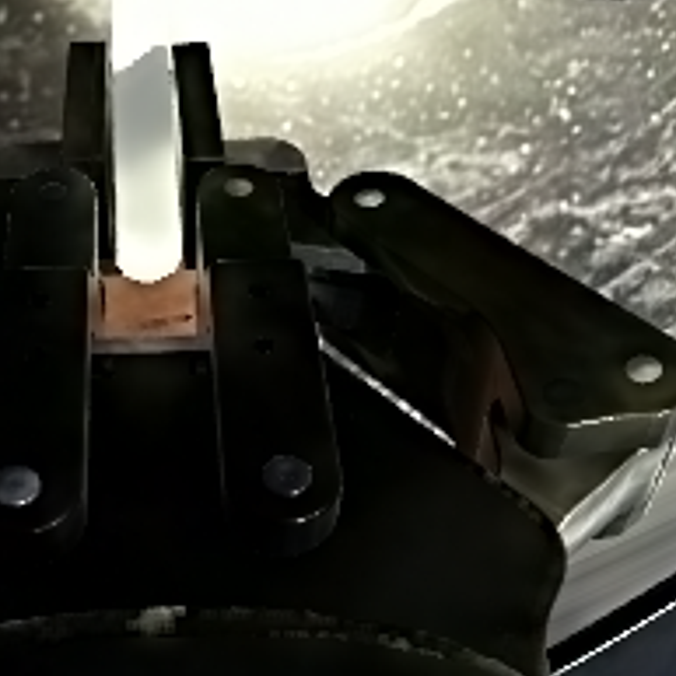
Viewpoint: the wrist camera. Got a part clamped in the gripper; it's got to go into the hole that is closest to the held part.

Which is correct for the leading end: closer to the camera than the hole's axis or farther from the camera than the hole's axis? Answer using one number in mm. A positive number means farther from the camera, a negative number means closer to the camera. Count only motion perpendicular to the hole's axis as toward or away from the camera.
6.7
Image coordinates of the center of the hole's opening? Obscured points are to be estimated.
(159, 323)
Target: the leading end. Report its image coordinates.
(152, 278)
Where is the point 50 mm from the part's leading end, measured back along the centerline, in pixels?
(136, 77)
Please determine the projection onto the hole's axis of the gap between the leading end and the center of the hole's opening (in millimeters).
6.4 mm
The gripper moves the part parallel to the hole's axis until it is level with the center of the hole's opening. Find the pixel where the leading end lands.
(154, 300)
